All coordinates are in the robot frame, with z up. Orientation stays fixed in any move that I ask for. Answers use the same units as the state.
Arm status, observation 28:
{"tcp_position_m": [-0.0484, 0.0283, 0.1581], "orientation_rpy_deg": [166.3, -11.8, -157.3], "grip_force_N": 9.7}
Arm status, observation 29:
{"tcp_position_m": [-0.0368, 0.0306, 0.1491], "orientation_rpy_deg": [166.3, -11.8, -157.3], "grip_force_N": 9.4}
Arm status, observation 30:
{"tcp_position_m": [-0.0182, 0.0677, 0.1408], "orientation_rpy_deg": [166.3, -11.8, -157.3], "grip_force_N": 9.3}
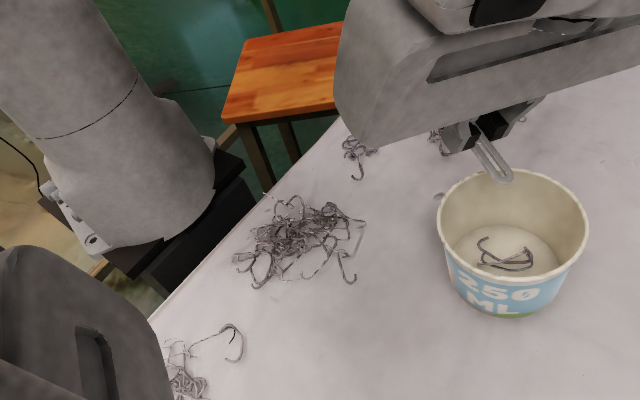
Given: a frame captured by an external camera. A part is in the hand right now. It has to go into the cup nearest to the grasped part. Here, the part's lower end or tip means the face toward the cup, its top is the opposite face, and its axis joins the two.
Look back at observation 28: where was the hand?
[-0.0484, 0.0283, 0.1581]

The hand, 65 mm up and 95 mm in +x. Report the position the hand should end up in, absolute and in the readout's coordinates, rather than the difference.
[0.0768, 0.0677, 0.2058]
